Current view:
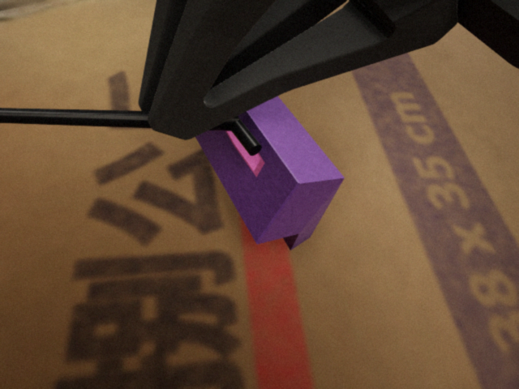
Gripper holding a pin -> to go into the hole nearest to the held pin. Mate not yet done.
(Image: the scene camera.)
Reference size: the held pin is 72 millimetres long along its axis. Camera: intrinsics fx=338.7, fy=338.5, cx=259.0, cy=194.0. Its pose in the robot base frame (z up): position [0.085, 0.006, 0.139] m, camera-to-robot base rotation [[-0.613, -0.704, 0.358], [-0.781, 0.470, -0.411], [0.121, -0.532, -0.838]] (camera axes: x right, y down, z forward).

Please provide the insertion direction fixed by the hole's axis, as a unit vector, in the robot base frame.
[-0.19, -0.92, -0.36]
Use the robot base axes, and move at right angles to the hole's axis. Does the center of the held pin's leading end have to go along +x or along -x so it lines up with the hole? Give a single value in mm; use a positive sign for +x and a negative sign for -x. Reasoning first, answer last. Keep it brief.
Move down in the image ≈ 4.9 mm, along [-0.62, 0.39, -0.68]
Move farther from the camera ≈ 4.6 mm, along [0.76, 0.09, -0.64]
x: 4.9 × -0.62 + 4.6 × 0.76 = 0.5 mm
Answer: 0.5
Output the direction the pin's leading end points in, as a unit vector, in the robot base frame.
[-0.10, -0.90, -0.43]
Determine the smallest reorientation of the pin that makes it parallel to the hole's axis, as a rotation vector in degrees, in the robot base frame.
[-4, 3, -5]
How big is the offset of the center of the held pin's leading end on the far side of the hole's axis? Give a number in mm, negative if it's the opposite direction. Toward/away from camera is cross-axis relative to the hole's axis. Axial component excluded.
-4.6
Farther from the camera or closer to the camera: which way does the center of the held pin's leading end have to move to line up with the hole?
farther
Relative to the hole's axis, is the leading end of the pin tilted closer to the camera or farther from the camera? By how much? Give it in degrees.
7° farther
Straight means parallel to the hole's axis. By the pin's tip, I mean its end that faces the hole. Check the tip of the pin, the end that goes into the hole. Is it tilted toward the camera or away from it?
Away from it
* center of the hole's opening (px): [238, 136]
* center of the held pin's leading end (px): [238, 122]
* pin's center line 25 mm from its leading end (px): [174, 120]
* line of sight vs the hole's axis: 55°
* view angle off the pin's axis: 49°
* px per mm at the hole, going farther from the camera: 1.6
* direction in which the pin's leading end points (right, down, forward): [0.71, -0.13, 0.69]
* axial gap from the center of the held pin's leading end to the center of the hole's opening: 2.9 mm
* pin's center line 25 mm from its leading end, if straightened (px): [169, 120]
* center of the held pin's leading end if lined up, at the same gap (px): [231, 136]
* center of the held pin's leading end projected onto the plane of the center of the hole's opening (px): [245, 122]
